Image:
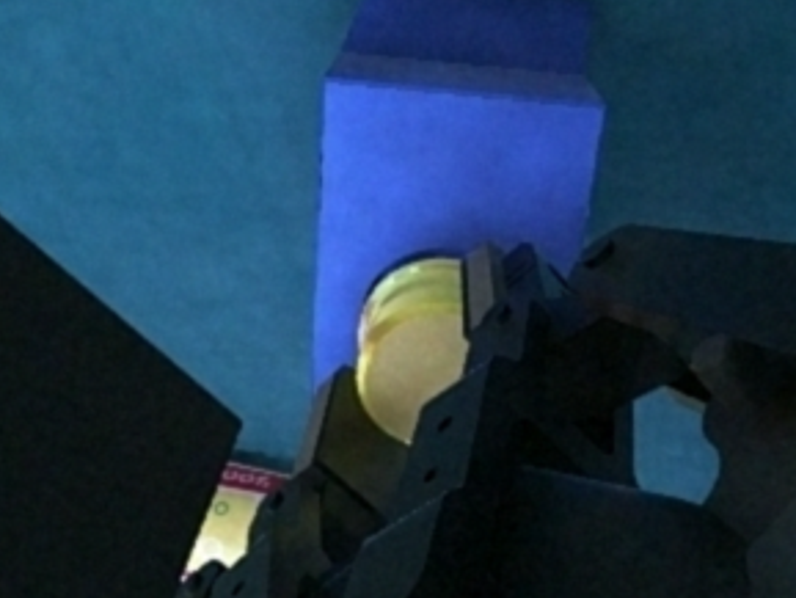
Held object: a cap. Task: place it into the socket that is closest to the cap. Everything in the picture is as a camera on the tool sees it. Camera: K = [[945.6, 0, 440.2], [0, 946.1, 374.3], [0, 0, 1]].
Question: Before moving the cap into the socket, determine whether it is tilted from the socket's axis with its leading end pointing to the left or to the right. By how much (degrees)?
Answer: Right, 1 deg

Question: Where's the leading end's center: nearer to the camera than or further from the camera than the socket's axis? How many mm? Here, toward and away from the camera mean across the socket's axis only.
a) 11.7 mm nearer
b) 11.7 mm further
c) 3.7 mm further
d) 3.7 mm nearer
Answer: d

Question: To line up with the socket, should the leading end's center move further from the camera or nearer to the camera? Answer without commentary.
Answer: Further

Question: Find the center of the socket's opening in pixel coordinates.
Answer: [438, 322]

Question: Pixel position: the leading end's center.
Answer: [440, 333]

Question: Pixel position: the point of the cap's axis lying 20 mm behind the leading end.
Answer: [438, 377]

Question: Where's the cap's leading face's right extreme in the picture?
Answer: [520, 333]

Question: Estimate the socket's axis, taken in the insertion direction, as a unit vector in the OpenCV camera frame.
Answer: [0.00, -0.45, 0.89]

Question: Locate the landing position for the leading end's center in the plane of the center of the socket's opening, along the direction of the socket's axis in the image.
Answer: [440, 307]

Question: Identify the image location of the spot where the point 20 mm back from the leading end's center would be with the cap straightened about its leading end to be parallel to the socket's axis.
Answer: [440, 376]
